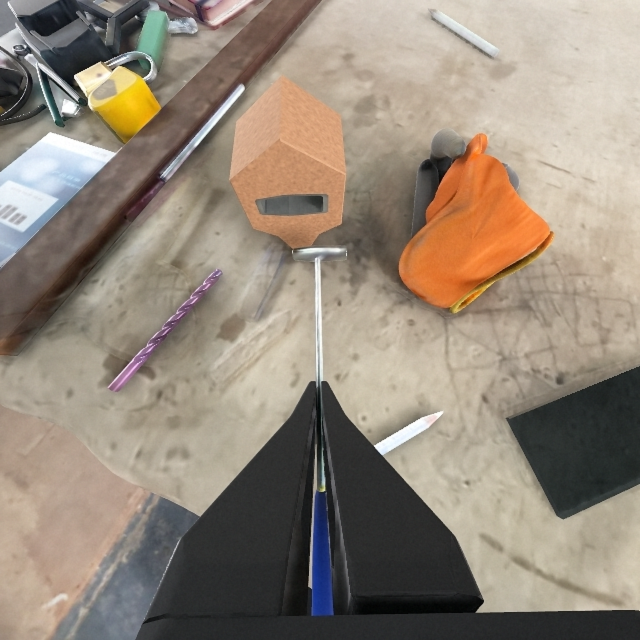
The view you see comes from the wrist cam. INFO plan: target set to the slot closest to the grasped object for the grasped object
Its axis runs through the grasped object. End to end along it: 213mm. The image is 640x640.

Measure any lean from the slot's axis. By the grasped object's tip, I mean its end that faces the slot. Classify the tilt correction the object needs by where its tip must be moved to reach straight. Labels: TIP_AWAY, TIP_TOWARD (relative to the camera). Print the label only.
TIP_TOWARD
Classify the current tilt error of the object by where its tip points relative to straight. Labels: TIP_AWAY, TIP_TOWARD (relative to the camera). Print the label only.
TIP_AWAY
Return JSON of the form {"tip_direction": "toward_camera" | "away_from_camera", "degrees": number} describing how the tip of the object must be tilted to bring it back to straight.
{"tip_direction": "toward_camera", "degrees": 5.9}
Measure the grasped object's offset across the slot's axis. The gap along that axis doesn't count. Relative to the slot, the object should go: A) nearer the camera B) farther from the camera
A
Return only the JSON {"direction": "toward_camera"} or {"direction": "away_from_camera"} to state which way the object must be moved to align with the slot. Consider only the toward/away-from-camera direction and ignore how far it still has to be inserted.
{"direction": "toward_camera"}
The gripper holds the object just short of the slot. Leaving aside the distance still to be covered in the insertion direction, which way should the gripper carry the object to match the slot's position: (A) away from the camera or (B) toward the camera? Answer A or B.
B
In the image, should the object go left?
Yes
